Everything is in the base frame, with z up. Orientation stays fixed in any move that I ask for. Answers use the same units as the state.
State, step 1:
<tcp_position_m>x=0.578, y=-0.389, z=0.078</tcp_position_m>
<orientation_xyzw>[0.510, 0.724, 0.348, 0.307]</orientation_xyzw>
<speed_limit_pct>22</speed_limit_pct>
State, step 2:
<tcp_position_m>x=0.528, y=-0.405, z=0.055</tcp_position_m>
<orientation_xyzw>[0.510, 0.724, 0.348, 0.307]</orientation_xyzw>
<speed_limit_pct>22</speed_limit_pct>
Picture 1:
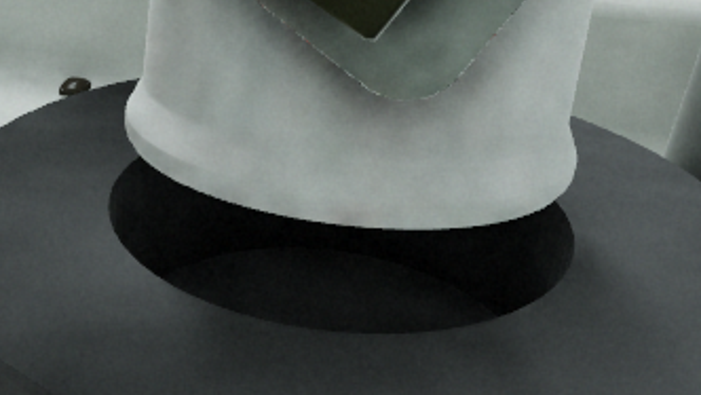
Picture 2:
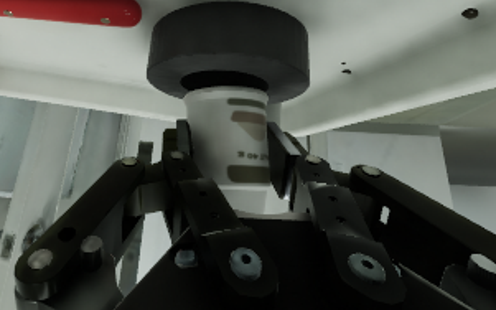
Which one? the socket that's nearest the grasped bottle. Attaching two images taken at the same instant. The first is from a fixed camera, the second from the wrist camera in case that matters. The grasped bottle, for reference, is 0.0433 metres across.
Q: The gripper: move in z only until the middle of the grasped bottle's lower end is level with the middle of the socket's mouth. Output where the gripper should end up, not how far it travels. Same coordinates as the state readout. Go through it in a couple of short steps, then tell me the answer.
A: Now at x=0.528, y=-0.405, z=0.055
Move by x=0.000, y=0.000, z=-0.006
x: 0.528 + 0.000 = 0.528
y: -0.405 + 0.000 = -0.405
z: 0.055 - 0.006 = 0.049
So: x=0.528, y=-0.405, z=0.049
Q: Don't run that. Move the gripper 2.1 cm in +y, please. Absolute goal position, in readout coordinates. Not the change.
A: x=0.528, y=-0.384, z=0.055
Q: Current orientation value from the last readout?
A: [0.510, 0.724, 0.348, 0.307]
